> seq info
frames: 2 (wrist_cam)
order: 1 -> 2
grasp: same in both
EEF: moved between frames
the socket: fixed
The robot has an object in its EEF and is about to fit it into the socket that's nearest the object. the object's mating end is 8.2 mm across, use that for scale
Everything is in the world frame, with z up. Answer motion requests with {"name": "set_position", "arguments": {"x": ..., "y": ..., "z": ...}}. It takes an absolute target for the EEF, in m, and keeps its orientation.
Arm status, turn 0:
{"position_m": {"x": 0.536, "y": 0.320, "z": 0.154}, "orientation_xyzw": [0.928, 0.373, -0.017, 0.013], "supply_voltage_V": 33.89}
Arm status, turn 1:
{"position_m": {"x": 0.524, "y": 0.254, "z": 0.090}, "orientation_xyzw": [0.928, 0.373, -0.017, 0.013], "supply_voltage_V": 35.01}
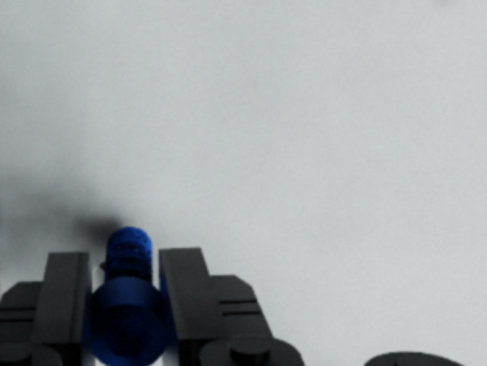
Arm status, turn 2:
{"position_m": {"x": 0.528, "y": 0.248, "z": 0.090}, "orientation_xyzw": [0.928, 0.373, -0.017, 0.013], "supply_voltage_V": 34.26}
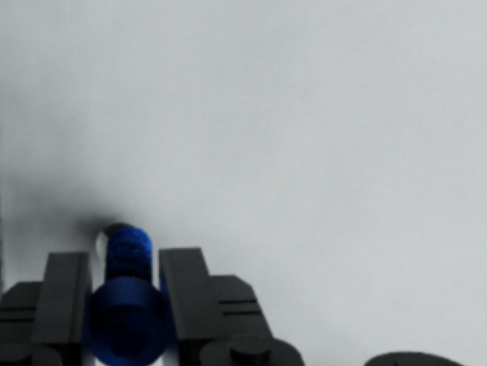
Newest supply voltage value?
34.26 V
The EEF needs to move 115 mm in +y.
{"name": "set_position", "arguments": {"x": 0.528, "y": 0.363, "z": 0.090}}
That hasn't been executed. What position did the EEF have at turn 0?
{"x": 0.536, "y": 0.320, "z": 0.154}
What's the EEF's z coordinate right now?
0.090 m
